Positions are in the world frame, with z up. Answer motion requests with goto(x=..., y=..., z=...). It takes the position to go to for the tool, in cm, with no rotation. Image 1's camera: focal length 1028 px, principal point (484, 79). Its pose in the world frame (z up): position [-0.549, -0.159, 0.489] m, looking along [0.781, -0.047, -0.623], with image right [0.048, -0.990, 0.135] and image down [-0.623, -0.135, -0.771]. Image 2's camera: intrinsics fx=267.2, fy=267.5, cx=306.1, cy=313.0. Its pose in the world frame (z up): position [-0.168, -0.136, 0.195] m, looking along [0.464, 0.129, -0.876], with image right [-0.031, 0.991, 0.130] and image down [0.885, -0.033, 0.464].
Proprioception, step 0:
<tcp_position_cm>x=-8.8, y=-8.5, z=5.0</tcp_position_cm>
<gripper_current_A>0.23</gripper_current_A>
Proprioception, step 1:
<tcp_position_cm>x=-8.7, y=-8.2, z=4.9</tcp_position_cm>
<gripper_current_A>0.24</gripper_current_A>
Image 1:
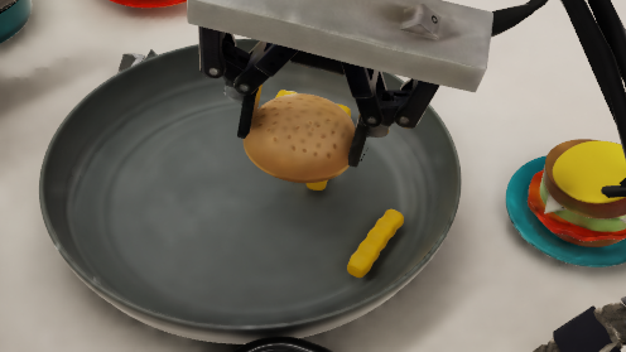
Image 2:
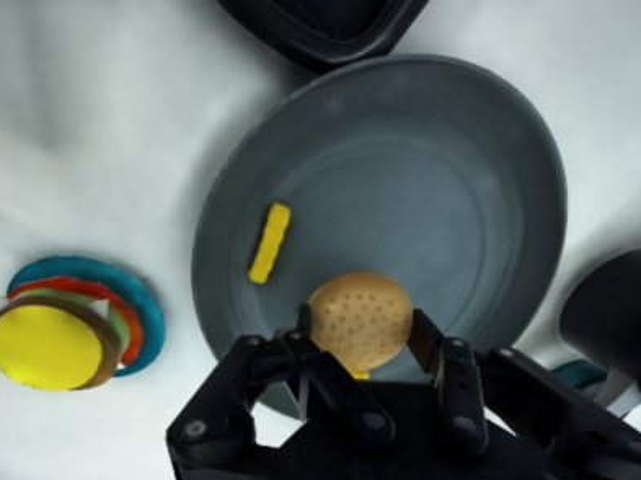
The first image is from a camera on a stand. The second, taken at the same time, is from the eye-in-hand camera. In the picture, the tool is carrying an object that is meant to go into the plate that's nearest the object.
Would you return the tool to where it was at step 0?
goto(x=-8.8, y=-8.5, z=5.0)
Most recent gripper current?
0.24 A
